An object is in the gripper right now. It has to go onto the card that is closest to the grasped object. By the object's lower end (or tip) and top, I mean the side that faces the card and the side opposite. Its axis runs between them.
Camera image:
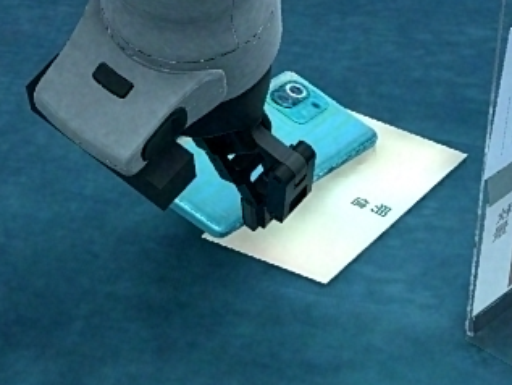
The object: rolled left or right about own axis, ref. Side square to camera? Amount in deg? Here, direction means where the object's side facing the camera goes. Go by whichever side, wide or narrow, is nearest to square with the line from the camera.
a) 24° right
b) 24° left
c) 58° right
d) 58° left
b
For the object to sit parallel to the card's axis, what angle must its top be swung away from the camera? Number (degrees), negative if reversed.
3
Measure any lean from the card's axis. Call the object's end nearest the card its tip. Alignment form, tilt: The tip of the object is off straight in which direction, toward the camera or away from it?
The tip is off straight by 3° away from the camera.
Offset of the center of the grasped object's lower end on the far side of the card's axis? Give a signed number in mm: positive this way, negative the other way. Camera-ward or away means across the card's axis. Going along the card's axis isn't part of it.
1.9
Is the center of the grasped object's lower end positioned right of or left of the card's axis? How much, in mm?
left, 42.6 mm
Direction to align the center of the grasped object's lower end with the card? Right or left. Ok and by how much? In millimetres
right, 42.6 mm
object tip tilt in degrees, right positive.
-21
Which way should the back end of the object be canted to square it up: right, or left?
It should be canted left.
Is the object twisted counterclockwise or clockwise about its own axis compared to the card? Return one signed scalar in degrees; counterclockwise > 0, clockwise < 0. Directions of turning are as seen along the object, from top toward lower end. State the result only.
-1
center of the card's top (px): (333, 193)
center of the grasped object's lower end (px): (256, 159)
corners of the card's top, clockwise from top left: (194, 233), (336, 105), (469, 153), (329, 288)
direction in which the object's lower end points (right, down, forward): [-0.28, 0.69, 0.67]
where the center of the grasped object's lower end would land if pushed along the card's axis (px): (259, 196)
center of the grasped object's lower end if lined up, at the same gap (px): (330, 155)
